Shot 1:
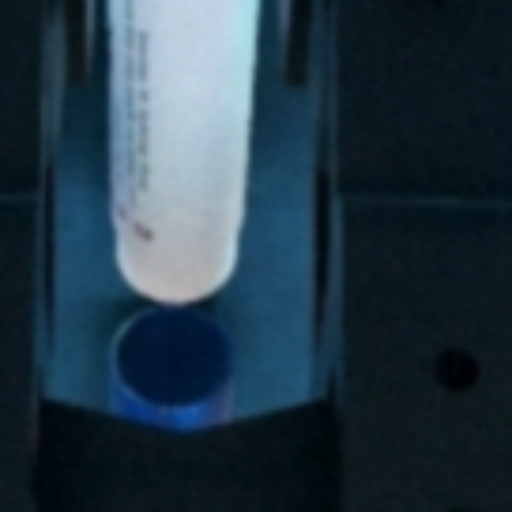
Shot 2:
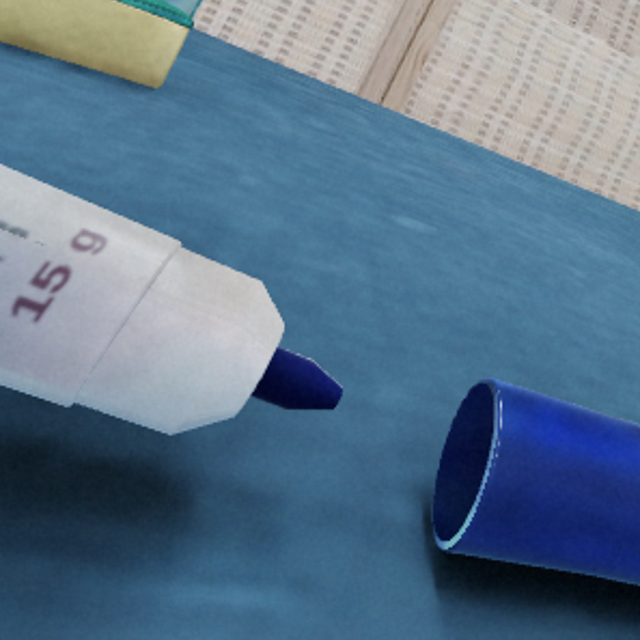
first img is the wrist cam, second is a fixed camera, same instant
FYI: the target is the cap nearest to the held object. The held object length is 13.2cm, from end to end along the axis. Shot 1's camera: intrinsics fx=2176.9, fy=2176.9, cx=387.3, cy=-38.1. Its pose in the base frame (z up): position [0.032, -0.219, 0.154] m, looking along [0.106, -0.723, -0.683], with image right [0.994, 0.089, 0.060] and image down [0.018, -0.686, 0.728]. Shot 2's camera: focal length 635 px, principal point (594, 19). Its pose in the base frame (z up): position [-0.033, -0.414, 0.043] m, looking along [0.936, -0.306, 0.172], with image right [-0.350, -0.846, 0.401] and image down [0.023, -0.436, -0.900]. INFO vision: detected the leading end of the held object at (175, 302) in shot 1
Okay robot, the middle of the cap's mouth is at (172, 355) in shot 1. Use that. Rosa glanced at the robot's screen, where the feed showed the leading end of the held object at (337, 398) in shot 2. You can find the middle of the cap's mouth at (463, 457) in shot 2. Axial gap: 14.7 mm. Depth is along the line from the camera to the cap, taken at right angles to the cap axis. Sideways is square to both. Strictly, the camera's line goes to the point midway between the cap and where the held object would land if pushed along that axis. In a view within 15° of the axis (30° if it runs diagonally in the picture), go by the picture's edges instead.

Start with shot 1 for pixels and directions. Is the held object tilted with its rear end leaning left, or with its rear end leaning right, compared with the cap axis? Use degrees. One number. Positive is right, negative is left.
0
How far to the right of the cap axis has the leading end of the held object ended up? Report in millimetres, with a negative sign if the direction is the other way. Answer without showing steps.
0.1
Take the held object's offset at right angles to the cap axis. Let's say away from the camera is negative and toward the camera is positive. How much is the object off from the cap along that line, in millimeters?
+2.4 mm
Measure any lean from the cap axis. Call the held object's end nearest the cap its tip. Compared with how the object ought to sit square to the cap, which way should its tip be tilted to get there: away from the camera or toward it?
Toward it
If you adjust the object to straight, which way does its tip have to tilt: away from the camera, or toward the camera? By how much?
Toward the camera, 6 degrees
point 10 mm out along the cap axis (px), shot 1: (174, 308)
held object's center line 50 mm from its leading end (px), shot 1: (182, 52)
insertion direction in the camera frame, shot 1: [-0.09, 0.69, 0.72]
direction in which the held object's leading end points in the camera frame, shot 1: [-0.09, 0.61, 0.79]
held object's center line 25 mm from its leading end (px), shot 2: (72, 297)
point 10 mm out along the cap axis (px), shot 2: (371, 434)
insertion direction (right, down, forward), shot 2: [0.85, 0.43, 0.31]
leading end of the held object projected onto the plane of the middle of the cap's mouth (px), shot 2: (473, 433)
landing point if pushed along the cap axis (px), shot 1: (173, 372)
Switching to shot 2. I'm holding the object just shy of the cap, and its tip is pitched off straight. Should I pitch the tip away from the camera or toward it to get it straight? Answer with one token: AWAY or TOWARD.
TOWARD
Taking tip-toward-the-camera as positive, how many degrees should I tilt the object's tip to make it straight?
3 degrees
